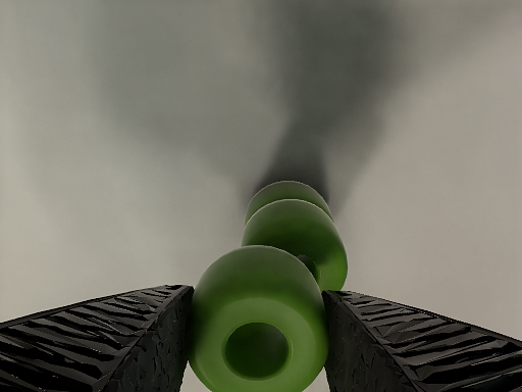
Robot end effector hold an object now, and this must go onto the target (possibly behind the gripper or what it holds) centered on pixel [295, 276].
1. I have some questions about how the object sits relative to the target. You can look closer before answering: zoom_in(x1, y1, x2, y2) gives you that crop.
zoom_in(70, 82, 380, 392)
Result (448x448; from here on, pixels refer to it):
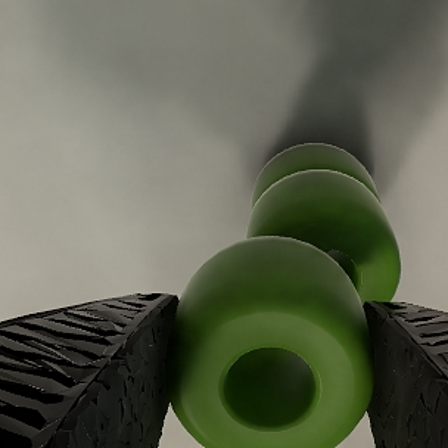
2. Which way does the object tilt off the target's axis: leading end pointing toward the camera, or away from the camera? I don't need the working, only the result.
Away
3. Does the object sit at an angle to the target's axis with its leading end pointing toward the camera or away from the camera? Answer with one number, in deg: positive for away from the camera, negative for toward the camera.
5
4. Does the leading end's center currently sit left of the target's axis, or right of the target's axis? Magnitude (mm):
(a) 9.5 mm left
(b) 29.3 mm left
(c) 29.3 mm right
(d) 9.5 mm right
a
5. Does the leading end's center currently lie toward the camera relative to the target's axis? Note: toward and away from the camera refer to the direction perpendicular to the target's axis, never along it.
Yes
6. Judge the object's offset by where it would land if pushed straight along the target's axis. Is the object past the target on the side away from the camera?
No
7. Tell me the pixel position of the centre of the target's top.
(325, 280)
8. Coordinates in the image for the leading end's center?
(269, 311)
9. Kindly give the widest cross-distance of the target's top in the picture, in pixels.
150 px
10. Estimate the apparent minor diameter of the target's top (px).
127 px
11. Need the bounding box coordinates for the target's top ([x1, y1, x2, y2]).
[251, 214, 400, 341]
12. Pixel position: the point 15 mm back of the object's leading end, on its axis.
(270, 369)
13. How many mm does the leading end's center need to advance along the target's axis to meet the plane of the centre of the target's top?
11.1 mm
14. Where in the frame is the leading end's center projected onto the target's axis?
(332, 319)
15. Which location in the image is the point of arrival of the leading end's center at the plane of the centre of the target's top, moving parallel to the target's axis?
(268, 273)
